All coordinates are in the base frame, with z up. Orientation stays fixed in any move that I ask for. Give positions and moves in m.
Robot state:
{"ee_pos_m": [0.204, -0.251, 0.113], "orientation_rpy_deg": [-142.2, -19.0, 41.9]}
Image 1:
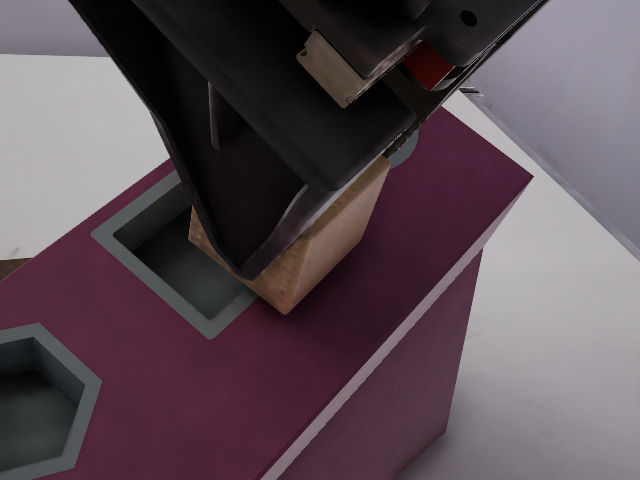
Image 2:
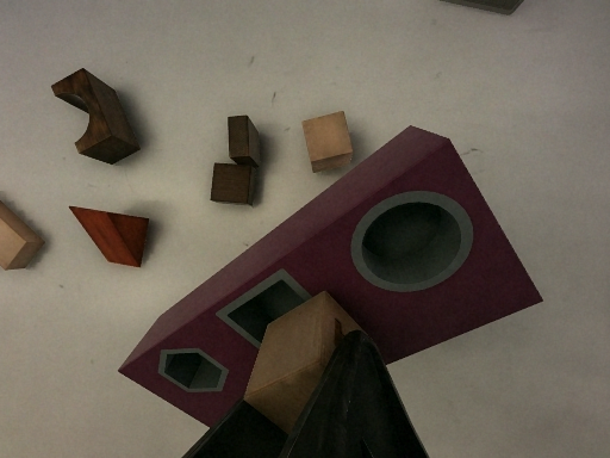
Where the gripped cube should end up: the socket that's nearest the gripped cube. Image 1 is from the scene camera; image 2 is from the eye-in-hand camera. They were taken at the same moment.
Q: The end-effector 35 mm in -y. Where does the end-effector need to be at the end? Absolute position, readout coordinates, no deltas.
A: [0.204, -0.286, 0.113]
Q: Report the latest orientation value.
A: [-142.2, -19.0, 41.9]
